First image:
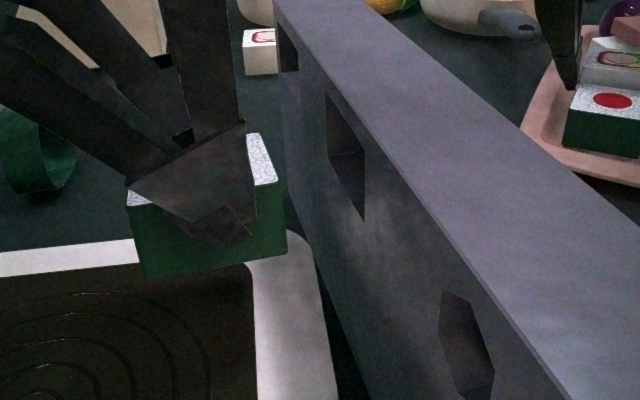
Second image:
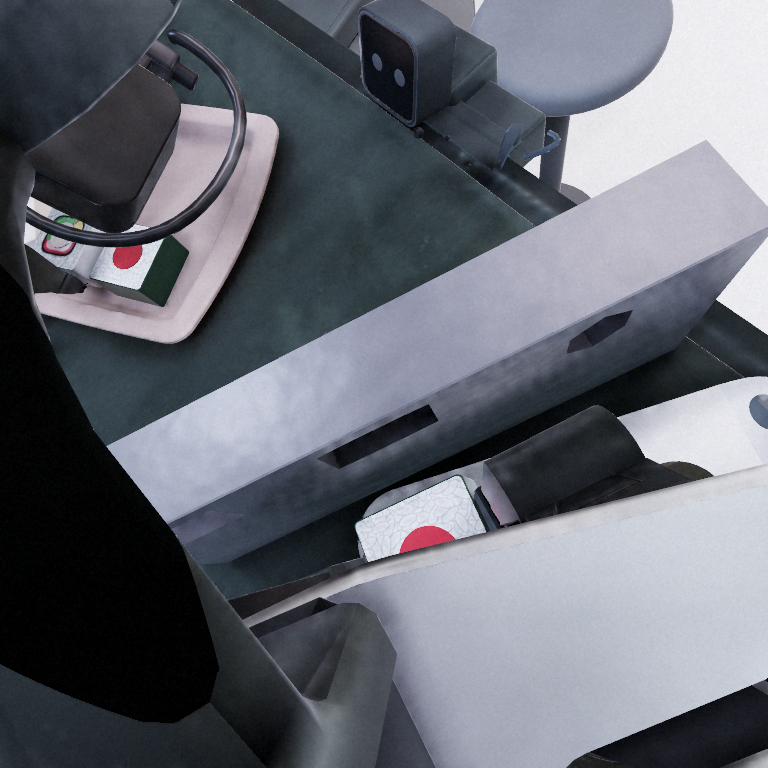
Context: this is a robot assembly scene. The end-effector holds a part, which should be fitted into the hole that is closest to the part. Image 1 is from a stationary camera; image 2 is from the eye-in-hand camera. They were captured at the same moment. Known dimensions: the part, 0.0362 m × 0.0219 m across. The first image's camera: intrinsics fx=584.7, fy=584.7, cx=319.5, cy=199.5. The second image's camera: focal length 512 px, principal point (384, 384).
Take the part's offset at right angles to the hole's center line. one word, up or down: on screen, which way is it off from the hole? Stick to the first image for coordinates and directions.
down

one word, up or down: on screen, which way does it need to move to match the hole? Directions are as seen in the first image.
up

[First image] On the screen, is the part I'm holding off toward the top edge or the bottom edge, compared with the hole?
bottom

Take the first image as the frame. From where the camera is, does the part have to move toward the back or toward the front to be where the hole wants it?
front

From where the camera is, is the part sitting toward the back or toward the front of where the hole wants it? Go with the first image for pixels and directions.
back
